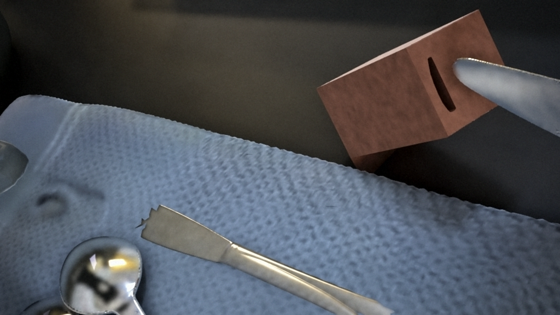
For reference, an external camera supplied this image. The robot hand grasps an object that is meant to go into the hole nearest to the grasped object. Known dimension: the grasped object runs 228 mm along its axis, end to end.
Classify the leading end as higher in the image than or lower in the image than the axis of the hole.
higher

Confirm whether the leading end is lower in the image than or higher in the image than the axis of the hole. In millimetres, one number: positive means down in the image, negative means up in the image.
-4.2

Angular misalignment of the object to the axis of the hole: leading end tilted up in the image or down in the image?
up

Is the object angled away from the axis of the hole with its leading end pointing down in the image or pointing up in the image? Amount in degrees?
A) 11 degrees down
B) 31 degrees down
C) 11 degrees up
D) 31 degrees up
D

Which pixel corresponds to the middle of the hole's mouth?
x=439, y=85

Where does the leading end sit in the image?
x=452, y=66

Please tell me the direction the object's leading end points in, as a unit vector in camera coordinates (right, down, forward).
[-0.49, -0.40, 0.77]

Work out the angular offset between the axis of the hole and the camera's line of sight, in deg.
39 degrees

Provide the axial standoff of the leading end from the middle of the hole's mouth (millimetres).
7.5 mm

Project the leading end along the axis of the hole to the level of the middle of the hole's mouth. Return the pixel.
x=437, y=71

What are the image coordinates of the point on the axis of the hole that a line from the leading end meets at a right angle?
x=455, y=80
